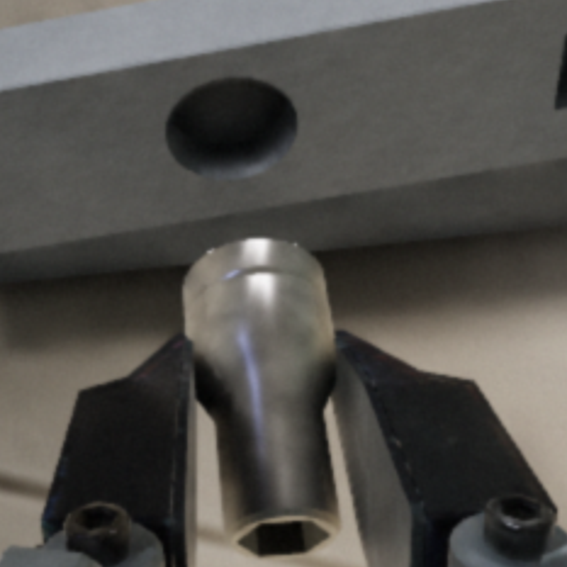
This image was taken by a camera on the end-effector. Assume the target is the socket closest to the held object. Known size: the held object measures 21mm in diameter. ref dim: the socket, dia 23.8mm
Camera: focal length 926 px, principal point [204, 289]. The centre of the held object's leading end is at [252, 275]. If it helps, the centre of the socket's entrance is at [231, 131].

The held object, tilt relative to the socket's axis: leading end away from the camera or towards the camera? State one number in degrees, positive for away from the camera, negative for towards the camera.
-2

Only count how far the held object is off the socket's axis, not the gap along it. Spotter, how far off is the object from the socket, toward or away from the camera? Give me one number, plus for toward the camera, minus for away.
+3 mm

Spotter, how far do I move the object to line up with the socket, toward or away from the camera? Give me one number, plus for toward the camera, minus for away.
-3 mm

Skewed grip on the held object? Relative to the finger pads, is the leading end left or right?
left

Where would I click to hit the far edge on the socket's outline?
[238, 179]

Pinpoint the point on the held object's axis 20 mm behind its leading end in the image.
[265, 387]

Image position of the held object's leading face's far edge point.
[257, 313]

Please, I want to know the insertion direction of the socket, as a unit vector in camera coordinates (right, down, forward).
[-0.07, -0.77, 0.63]

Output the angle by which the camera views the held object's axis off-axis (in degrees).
52

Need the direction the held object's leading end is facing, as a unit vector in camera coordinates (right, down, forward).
[-0.06, -0.79, 0.61]

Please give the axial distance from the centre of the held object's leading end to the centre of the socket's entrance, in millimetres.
37

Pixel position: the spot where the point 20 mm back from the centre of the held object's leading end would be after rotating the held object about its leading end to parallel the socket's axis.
[267, 385]
